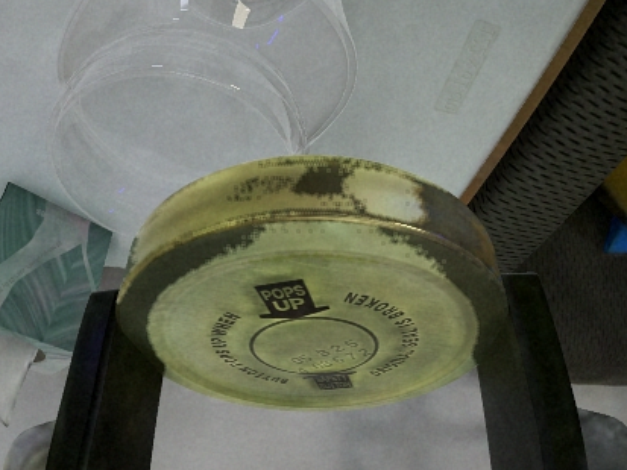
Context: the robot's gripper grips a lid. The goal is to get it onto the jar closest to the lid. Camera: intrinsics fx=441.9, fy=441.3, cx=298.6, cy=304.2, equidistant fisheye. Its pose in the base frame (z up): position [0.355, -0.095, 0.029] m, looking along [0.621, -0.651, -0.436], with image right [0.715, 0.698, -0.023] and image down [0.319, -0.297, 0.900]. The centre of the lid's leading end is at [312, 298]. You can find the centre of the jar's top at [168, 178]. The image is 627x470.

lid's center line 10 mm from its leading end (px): [312, 348]
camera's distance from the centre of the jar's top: 10.1 cm
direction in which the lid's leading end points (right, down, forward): [0.02, -0.85, 0.53]
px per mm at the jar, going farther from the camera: 2.9
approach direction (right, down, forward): [0.02, -0.90, 0.44]
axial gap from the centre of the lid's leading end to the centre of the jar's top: 30 mm
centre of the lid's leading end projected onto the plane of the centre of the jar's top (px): [313, 175]
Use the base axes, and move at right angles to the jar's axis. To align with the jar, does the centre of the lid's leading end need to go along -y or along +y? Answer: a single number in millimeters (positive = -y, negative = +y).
+23
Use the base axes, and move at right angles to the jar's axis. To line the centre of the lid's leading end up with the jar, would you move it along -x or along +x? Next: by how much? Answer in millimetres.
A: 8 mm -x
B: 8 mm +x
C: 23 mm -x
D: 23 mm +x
C
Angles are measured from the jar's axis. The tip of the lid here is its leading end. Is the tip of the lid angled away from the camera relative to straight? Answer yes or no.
yes
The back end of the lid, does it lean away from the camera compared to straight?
No
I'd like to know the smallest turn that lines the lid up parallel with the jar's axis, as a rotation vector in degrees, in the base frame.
[5, 4, 0]
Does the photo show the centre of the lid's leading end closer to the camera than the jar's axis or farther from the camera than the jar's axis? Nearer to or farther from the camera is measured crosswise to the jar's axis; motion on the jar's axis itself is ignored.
closer
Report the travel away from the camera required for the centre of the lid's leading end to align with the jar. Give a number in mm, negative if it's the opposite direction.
+7
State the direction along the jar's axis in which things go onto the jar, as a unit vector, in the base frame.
[0.00, 0.00, -1.00]
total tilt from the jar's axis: 6.3°
